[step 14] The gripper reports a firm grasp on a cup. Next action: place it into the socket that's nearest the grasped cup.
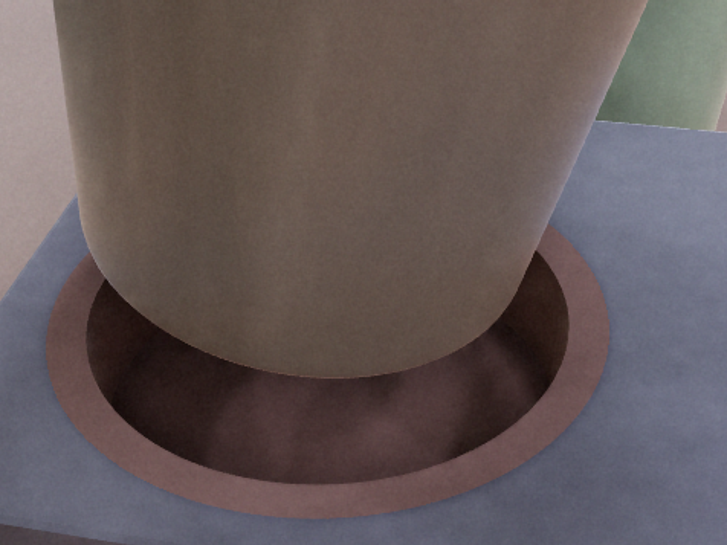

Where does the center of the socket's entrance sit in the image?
(327, 310)
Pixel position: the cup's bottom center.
(306, 223)
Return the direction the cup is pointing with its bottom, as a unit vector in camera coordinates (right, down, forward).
[-0.15, 0.64, 0.75]
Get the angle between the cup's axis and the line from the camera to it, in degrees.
51
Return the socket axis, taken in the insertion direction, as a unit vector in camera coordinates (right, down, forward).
[0.02, 0.71, 0.70]
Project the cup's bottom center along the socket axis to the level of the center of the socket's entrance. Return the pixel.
(308, 263)
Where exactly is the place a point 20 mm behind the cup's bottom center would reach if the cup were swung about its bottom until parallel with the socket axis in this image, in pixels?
(298, 103)
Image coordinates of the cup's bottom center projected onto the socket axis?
(325, 269)
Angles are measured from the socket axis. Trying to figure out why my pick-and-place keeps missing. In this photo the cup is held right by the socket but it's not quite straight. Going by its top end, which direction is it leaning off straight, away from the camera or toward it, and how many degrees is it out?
Toward the camera, 5°
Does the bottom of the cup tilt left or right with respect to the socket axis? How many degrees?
10 deg left
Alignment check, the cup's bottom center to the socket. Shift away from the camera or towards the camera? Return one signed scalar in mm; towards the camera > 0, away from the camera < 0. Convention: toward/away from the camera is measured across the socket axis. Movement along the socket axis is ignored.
+11.9
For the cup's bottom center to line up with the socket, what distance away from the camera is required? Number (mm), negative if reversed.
-11.9
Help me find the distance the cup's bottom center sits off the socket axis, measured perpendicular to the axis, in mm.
12.1
